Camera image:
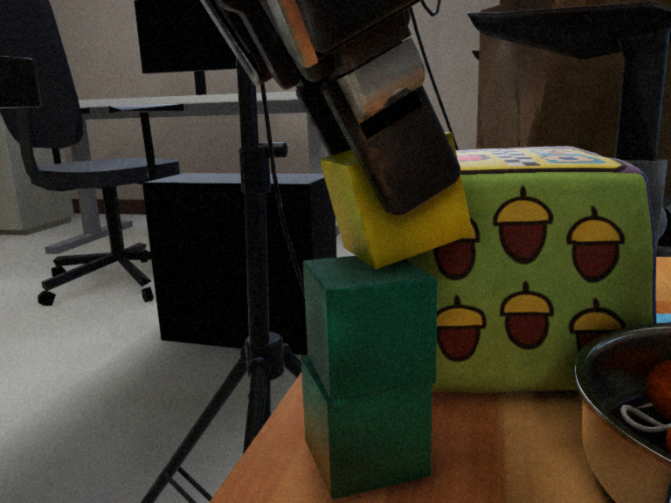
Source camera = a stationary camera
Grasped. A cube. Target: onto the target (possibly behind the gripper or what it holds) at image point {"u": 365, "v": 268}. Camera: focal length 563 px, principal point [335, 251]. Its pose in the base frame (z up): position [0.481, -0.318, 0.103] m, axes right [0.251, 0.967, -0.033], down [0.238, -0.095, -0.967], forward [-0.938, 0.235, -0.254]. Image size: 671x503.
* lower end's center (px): [404, 241]
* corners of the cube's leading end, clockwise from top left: [343, 247], [428, 217], [473, 234], [375, 269]
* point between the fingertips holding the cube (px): [399, 191]
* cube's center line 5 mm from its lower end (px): [400, 225]
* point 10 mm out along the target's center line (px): [364, 232]
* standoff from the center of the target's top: 3.8 mm
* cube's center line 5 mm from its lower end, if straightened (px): [404, 224]
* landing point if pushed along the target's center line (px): [404, 253]
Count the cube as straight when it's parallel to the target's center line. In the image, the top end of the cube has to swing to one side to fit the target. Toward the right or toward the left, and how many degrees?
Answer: Toward the right, 13.0°
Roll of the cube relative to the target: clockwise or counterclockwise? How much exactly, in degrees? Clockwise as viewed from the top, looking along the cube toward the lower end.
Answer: counterclockwise, 1.6 deg
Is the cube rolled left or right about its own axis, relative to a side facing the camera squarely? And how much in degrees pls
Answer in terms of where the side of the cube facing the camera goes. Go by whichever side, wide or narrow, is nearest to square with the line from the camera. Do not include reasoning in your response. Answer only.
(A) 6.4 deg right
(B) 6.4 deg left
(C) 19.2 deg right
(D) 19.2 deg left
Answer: C
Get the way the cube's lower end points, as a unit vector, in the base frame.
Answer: [0.02, 0.23, -0.97]
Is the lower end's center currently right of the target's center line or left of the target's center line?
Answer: right
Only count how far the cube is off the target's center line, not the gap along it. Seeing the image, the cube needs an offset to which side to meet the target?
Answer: The left
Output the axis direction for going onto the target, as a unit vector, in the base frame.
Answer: [0.00, 0.00, -1.00]
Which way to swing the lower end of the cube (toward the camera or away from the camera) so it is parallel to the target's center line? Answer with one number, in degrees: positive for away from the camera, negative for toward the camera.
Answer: -3.6
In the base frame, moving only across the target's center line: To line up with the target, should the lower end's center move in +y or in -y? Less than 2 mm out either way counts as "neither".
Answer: -y
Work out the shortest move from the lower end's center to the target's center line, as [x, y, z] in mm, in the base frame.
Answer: [10.5, -15.3, 0.0]
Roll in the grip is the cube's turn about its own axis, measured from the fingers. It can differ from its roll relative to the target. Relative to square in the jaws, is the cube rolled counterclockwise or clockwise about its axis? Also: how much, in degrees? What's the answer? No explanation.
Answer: counterclockwise, 1.7 deg
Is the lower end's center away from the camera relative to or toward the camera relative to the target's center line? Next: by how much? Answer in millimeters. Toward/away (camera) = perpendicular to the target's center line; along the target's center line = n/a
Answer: away, 14.9 mm
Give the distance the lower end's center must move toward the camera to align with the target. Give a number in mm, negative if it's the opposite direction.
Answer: 14.9
